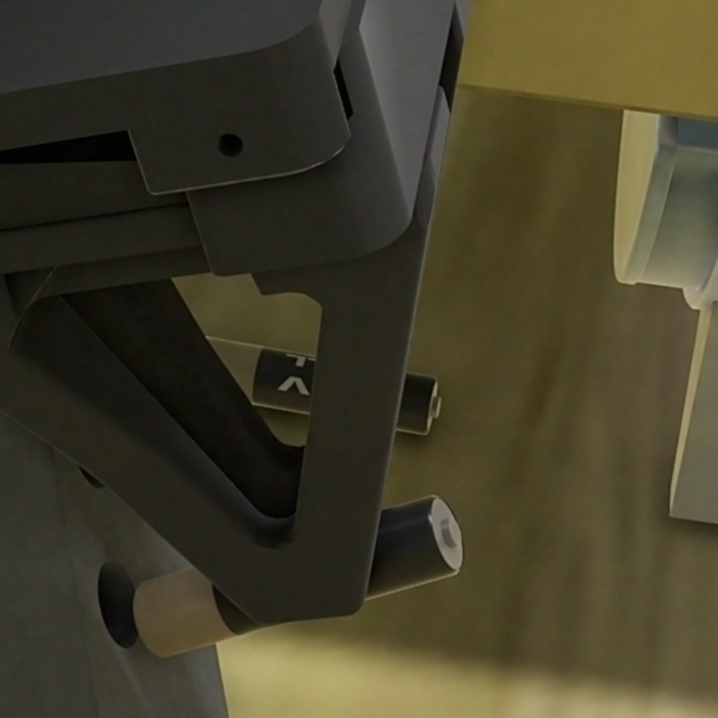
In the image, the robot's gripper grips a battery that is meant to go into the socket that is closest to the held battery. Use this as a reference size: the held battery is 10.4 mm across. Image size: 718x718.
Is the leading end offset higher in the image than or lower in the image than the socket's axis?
lower
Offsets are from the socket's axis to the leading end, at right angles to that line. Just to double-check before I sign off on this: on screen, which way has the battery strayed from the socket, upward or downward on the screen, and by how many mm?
Downward, 3.0 mm
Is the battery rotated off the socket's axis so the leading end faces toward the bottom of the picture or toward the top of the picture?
down
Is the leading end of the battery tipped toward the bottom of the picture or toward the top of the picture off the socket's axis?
down
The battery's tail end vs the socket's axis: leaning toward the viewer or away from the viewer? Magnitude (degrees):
toward, 2 degrees
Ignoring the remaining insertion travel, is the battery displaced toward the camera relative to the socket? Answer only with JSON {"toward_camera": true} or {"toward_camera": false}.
{"toward_camera": false}
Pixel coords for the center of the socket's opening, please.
(119, 604)
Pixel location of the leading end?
(151, 620)
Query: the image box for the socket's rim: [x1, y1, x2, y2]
[97, 559, 139, 648]
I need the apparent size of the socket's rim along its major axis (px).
91 px
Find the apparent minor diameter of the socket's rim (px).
39 px
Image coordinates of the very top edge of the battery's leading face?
(141, 582)
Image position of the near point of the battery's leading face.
(133, 624)
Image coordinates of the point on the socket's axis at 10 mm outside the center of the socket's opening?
(186, 588)
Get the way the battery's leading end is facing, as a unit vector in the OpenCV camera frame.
[-0.87, 0.28, 0.39]
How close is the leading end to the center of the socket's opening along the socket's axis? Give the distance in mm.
3.2 mm
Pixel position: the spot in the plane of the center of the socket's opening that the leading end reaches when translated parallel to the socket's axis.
(129, 625)
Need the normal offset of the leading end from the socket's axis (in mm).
3.6 mm
